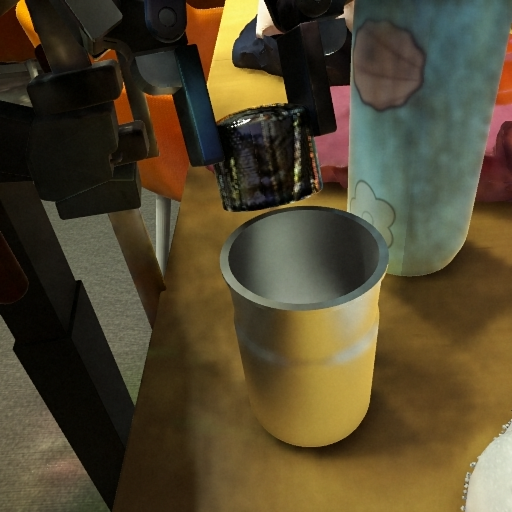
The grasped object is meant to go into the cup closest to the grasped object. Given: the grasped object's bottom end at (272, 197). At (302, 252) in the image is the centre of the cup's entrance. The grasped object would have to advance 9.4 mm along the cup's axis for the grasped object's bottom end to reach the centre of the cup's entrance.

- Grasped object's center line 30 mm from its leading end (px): (254, 115)
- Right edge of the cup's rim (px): (378, 247)
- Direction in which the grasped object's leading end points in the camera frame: [0.23, 0.93, 0.29]
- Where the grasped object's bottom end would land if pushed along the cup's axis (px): (274, 218)
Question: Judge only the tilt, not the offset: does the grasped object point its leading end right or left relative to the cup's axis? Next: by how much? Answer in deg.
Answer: Right, 8.1°
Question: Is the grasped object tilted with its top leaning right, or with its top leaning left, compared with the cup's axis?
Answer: Left
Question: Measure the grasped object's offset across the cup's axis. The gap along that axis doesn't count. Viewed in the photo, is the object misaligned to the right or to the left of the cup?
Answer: Left
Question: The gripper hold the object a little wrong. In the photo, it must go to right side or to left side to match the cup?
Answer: Right side
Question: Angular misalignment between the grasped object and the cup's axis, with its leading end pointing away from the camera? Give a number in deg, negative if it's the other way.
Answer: -20.7
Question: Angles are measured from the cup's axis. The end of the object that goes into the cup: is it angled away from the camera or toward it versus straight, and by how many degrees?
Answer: Toward the camera, 20.7°
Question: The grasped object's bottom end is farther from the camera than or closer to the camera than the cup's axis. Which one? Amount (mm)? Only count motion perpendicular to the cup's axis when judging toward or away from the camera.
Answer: Farther, 21.8 mm
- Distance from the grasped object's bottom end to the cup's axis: 23.7 mm
